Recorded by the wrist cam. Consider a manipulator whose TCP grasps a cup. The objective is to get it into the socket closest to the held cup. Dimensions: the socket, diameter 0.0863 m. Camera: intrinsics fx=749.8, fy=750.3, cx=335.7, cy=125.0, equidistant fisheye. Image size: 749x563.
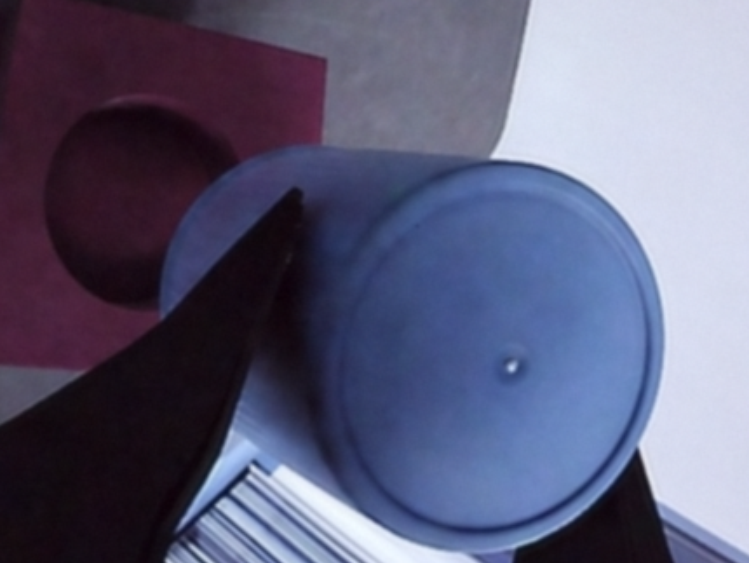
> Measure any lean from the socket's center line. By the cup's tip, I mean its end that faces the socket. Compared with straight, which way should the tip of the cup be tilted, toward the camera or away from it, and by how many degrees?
Toward the camera, 17°
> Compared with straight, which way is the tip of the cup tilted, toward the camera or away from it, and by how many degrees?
Away from the camera, 17°
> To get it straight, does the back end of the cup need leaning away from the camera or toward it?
Away from the camera
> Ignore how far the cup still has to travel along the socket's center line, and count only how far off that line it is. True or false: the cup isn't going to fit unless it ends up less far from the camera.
True
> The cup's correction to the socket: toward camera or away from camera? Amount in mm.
Toward camera, 10 mm.
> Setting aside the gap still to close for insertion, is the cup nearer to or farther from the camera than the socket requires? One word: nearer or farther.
farther
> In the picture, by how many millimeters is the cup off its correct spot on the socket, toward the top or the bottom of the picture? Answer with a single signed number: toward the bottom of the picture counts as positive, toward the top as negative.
+31 mm
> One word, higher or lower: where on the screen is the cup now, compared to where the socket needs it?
lower
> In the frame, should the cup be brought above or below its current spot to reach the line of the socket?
Above
